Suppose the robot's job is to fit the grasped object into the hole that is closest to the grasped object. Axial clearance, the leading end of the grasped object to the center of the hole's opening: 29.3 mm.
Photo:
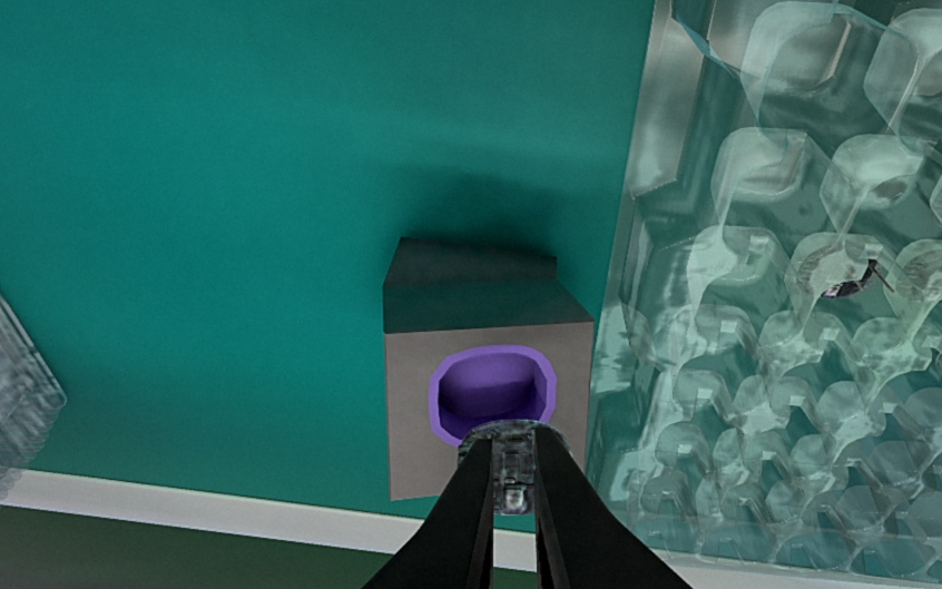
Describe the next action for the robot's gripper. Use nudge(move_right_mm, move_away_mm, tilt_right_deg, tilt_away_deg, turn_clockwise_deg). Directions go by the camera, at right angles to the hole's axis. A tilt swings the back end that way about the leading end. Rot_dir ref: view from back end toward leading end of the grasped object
nudge(0.8, 0.4, 9, 12, 0)
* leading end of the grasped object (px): [513, 466]
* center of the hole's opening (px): [492, 398]
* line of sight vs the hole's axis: 31 degrees
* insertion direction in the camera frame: [-0.21, -0.26, 0.94]
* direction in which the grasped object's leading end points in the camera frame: [0.00, -0.13, 0.99]
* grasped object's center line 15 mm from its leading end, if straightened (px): [531, 515]
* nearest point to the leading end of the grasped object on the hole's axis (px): [517, 467]
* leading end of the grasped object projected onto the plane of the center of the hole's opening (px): [489, 398]
